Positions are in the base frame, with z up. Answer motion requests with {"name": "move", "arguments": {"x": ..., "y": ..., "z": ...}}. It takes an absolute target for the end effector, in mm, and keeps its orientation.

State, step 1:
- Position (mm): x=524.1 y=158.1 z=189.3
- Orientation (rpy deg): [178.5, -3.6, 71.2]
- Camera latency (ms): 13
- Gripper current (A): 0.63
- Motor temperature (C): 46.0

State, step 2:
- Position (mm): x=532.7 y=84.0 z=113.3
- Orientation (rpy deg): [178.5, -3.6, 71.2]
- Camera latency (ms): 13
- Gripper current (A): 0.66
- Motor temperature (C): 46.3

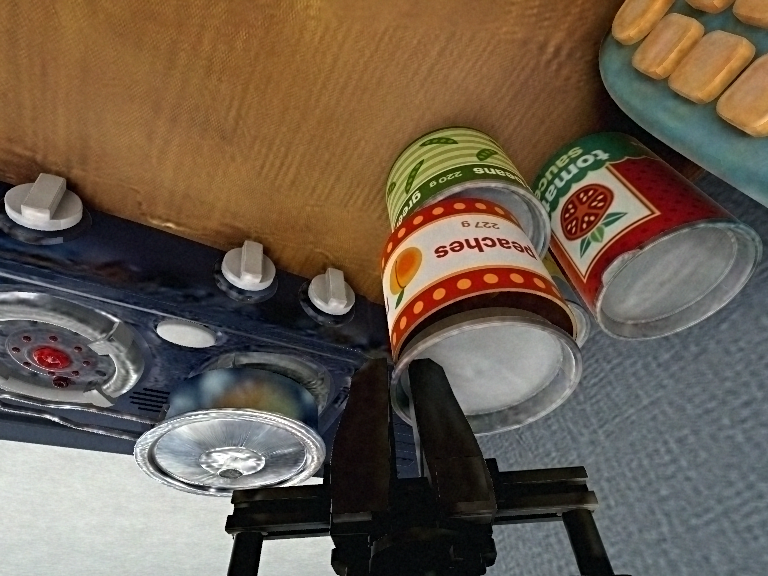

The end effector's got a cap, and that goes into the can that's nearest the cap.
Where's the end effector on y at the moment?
84.0
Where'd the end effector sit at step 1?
x=524.1 y=158.1 z=189.3
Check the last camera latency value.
13 ms
